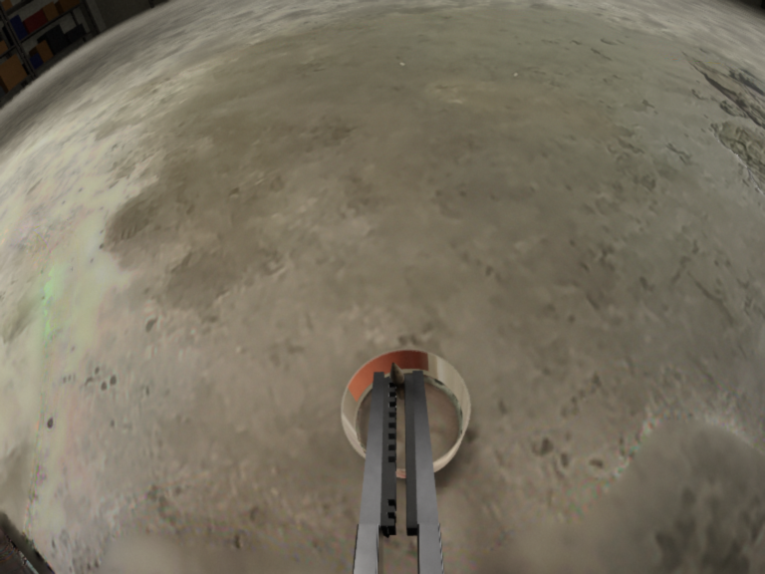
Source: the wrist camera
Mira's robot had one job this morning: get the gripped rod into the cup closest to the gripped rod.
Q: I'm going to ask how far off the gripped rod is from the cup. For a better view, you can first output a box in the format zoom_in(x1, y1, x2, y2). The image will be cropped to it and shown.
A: zoom_in(270, 300, 480, 510)
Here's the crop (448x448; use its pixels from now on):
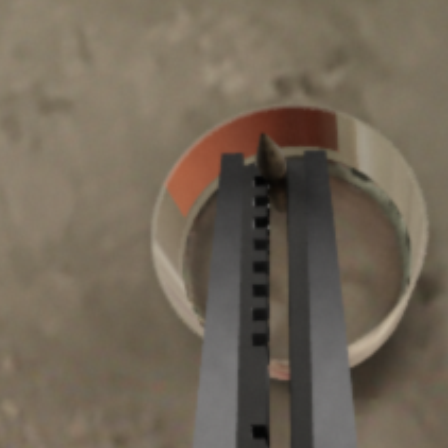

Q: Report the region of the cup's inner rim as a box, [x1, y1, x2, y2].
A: [155, 107, 422, 358]

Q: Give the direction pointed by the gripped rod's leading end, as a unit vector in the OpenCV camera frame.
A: [0.09, 0.41, 0.91]

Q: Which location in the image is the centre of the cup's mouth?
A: (287, 226)

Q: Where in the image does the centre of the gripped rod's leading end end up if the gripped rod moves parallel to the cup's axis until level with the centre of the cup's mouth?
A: (284, 205)

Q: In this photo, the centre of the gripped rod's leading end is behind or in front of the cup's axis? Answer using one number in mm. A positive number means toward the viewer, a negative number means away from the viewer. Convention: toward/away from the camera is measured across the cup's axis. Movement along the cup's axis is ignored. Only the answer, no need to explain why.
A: -5

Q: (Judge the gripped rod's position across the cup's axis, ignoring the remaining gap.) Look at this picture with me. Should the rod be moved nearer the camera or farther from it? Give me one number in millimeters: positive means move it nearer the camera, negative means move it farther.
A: +5 mm

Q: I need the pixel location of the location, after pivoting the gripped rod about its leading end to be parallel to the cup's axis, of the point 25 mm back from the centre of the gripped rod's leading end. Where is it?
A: (272, 158)

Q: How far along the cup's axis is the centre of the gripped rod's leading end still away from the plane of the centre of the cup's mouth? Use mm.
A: 1 mm

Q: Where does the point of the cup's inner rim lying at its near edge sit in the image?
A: (321, 354)

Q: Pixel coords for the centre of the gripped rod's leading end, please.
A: (283, 203)

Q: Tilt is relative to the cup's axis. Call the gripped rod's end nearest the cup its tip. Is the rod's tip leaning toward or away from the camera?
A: It's leaning away from the camera.

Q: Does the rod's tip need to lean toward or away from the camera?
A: It needs to lean toward the camera.
